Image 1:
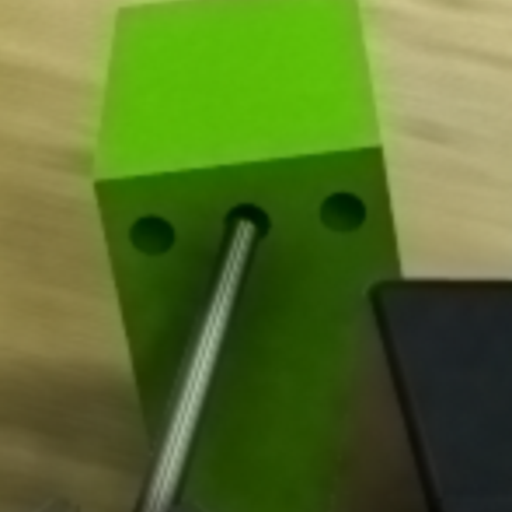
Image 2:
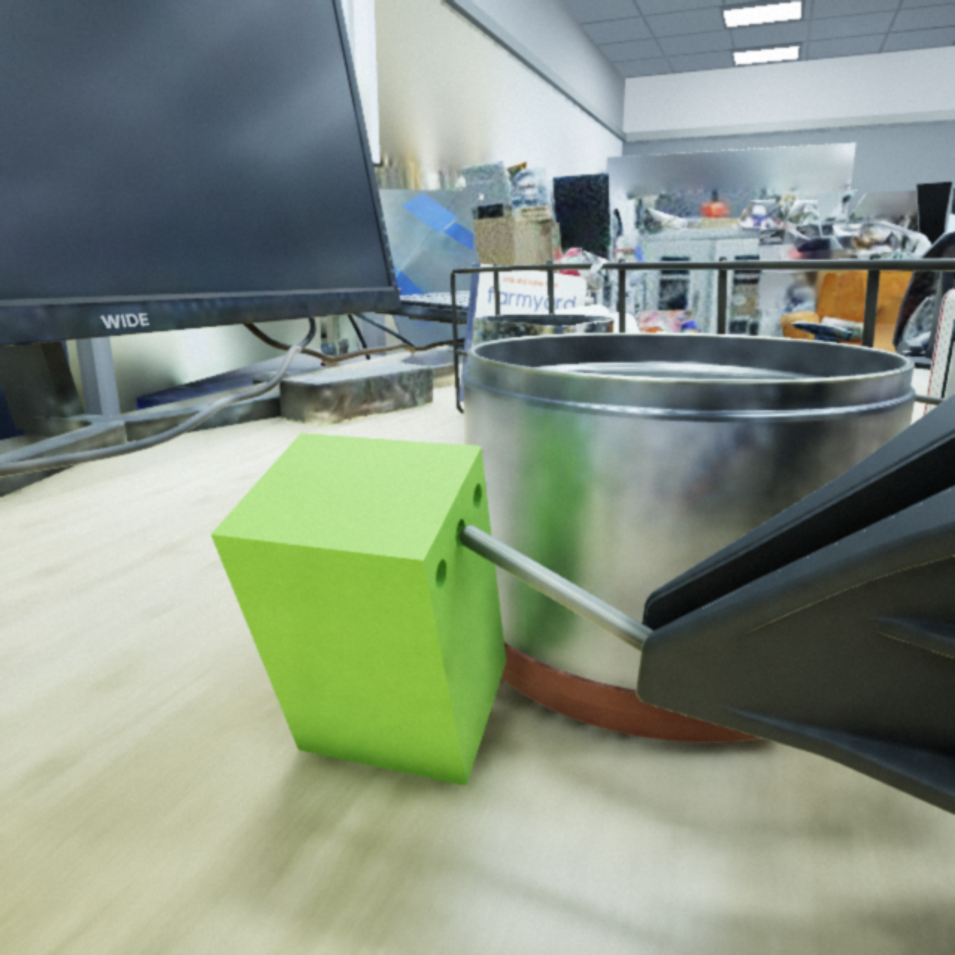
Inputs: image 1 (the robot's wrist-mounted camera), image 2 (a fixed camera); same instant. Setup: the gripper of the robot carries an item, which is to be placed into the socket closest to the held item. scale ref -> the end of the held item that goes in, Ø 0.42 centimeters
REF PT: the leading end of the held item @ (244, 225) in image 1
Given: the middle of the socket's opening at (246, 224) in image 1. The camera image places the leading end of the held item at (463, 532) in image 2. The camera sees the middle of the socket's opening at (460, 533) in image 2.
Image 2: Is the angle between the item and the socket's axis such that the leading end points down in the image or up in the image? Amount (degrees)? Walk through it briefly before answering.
Leading end at (463, 532)
30 mm back along its center line: (603, 615)
If it were straight, that would be at (624, 550)
The difference has a component of 66.3 px down in the image
At about 5.74 px/mm, that's 66.3 / 5.74 = 11.6 mm
Its tail end leans asin(11.6 / 30) = 23° that way, so its leading end points up in the image
Answer: 23° up

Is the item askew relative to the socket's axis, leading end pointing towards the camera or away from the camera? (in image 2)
away
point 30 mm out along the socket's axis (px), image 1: (250, 417)
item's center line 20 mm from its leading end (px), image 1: (196, 379)
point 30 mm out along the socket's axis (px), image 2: (620, 550)
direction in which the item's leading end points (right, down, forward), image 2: [-0.82, -0.45, 0.37]
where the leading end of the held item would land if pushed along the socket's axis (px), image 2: (460, 532)
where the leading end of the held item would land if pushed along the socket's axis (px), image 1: (244, 221)

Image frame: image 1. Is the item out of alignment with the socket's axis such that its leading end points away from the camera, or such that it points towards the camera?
towards

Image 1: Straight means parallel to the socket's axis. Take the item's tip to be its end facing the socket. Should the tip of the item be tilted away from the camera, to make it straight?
Yes
